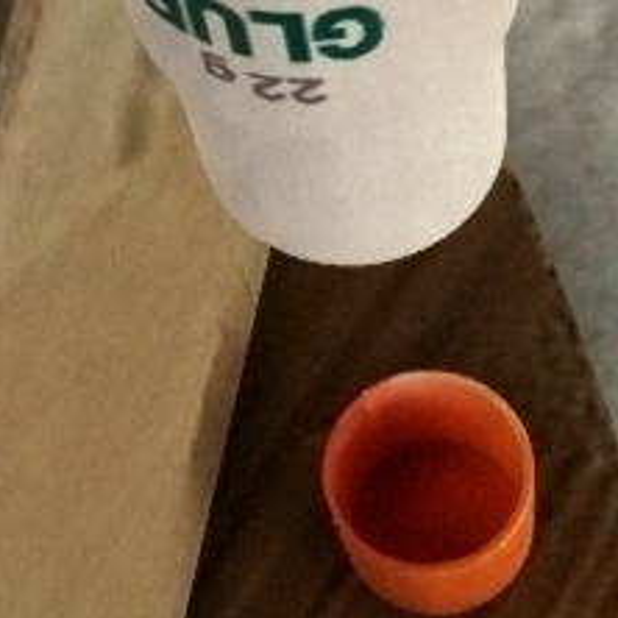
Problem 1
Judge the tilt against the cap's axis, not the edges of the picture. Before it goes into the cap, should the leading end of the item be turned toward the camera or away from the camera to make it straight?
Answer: away
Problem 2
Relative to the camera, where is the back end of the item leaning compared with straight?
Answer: Away from the camera
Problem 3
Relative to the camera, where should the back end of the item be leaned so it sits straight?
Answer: Toward the camera
